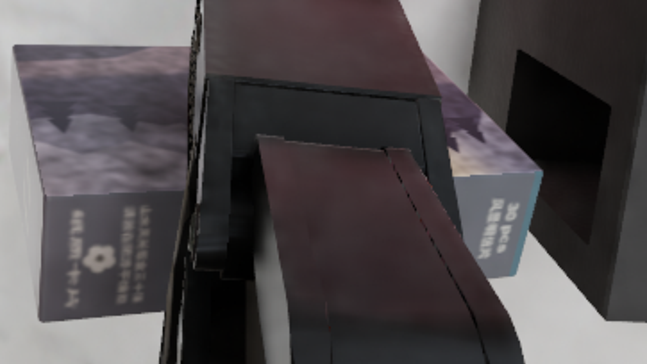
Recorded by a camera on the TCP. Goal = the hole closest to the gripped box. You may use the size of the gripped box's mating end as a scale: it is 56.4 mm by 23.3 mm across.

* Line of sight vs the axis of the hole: 70°
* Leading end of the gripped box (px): (465, 152)
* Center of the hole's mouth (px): (548, 135)

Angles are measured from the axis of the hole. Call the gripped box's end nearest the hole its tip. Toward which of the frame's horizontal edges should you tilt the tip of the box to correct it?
Toward the bottom edge

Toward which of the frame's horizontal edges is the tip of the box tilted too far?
Toward the top edge

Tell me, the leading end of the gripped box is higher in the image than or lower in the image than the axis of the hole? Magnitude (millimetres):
Lower, 5 mm

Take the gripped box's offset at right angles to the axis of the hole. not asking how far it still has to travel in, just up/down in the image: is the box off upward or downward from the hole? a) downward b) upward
a

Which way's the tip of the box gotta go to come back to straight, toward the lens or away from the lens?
Toward
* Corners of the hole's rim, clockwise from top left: (517, 47), (611, 106), (588, 246), (501, 156)

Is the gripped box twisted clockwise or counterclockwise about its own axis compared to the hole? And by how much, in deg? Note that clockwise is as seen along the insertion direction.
Clockwise, 13°

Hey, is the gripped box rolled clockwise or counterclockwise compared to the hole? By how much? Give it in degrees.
Clockwise, 13°
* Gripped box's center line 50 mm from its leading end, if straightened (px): (220, 134)

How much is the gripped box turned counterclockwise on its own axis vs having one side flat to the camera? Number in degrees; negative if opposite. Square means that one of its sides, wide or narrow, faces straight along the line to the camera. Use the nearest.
-30
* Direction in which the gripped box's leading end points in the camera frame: [0.90, 0.00, 0.43]
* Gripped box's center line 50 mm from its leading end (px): (229, 161)
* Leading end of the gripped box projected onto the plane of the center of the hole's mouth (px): (547, 158)
